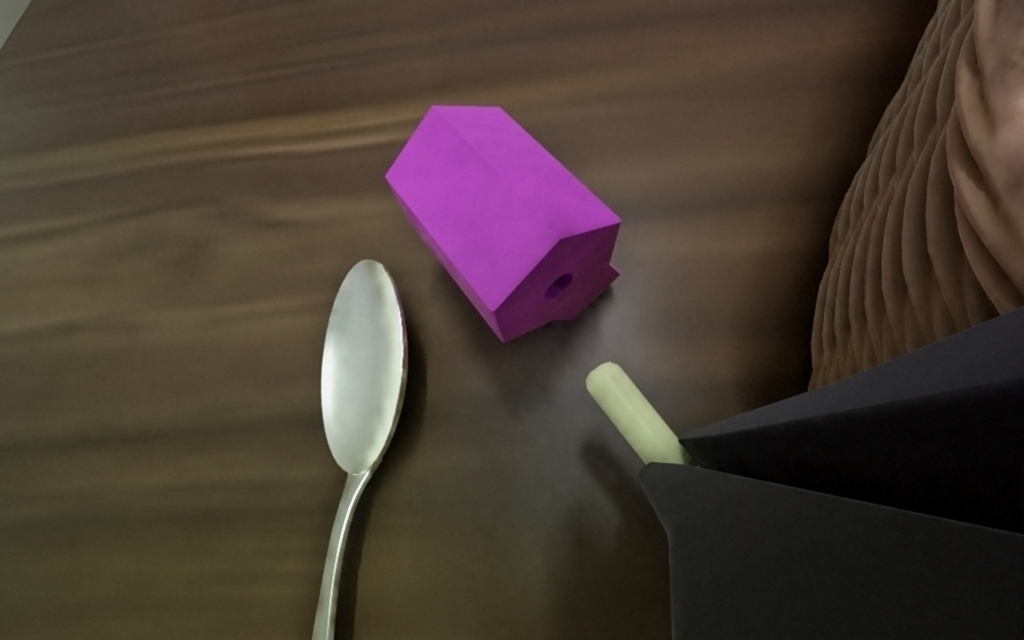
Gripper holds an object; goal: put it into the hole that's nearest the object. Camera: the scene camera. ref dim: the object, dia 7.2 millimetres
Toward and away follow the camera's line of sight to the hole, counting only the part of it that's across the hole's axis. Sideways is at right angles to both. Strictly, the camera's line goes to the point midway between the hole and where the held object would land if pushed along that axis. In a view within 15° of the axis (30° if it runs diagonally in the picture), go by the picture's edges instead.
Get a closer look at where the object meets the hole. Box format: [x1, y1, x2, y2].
[430, 240, 700, 510]
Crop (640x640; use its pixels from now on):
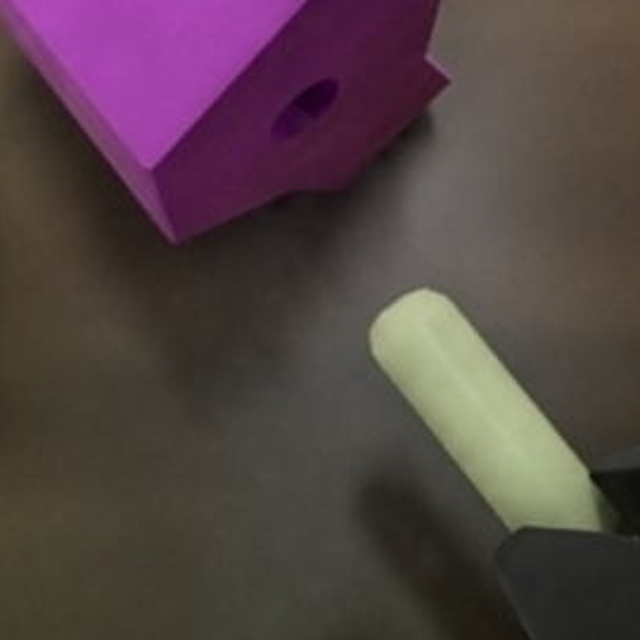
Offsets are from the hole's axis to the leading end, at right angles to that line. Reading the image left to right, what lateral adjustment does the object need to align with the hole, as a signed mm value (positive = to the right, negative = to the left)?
+5.1 mm
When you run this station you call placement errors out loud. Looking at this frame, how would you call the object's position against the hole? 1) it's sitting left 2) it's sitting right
1
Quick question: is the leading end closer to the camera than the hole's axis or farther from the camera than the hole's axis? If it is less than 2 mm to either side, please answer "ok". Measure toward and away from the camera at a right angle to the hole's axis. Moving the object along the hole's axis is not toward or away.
Closer
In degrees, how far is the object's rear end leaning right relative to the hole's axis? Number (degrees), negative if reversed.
-2.3
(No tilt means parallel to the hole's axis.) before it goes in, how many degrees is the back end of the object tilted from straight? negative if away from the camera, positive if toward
-4.7°
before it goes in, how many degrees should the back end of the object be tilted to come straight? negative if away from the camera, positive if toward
+4.7°
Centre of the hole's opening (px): x=304, y=110
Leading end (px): x=393, y=305
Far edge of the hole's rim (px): x=313, y=122
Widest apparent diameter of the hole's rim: 92 px
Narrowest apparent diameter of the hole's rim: 31 px
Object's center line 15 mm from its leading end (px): x=522, y=467
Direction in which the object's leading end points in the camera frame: [-0.58, -0.77, 0.27]
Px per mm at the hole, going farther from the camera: 3.9
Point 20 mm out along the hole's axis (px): x=461, y=284
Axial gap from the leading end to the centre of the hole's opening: 18.2 mm
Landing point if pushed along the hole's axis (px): x=251, y=140
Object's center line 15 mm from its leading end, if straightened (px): x=529, y=464
